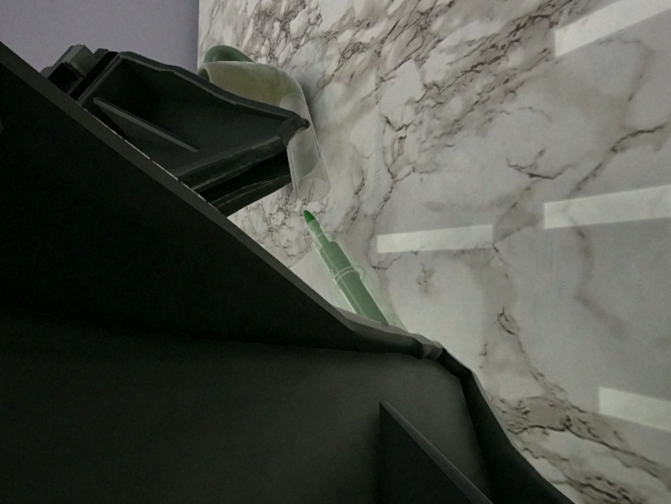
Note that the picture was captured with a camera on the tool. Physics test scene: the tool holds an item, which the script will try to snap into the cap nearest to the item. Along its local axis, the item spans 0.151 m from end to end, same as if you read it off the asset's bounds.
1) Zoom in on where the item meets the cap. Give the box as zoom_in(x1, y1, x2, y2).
zoom_in(230, 150, 370, 290)
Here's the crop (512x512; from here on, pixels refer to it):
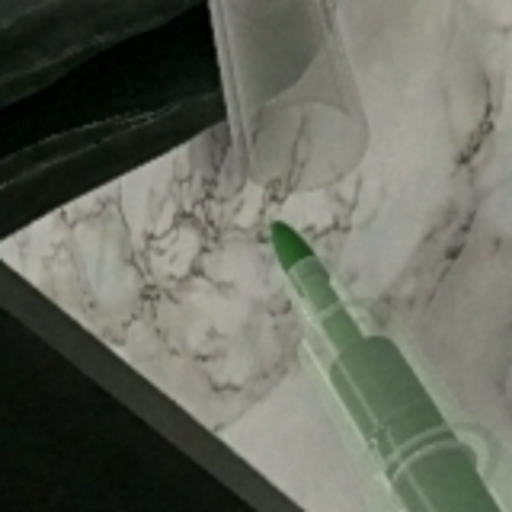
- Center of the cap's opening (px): (303, 145)
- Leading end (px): (274, 222)
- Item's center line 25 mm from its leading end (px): (420, 455)
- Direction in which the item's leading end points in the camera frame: [-0.42, -0.65, 0.63]
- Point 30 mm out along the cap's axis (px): (378, 457)
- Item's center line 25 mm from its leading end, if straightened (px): (335, 498)
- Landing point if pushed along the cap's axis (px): (258, 147)
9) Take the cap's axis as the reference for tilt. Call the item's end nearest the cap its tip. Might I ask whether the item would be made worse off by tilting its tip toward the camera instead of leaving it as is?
No
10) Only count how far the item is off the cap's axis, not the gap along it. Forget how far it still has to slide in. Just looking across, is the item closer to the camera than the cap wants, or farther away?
closer
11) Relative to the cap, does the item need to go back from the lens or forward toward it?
Back from the lens, 1 mm.
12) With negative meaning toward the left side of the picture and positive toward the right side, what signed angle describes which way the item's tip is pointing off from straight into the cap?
-14°
